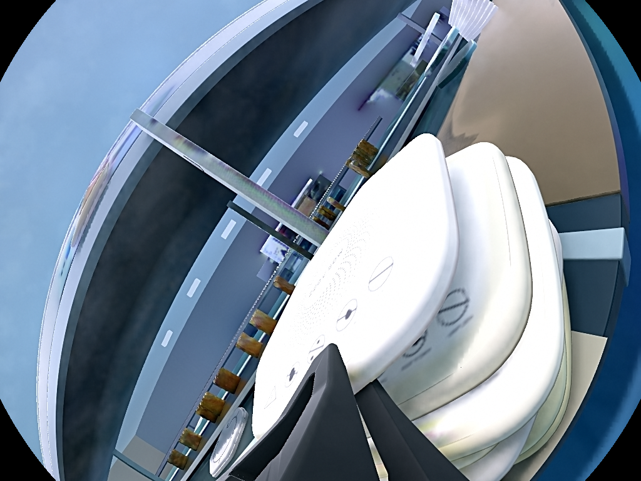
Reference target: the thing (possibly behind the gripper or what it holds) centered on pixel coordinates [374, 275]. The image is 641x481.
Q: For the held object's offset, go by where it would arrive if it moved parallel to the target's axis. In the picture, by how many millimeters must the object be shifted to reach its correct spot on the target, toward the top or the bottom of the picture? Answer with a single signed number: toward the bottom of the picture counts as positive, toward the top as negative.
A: -19 mm

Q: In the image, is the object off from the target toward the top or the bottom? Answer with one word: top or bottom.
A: bottom

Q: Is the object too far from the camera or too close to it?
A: Too far from the camera, by 10 mm.

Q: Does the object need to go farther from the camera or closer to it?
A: Closer to the camera, by 10 mm.

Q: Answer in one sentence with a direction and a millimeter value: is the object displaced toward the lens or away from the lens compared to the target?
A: It is displaced 10 mm away from the lens.
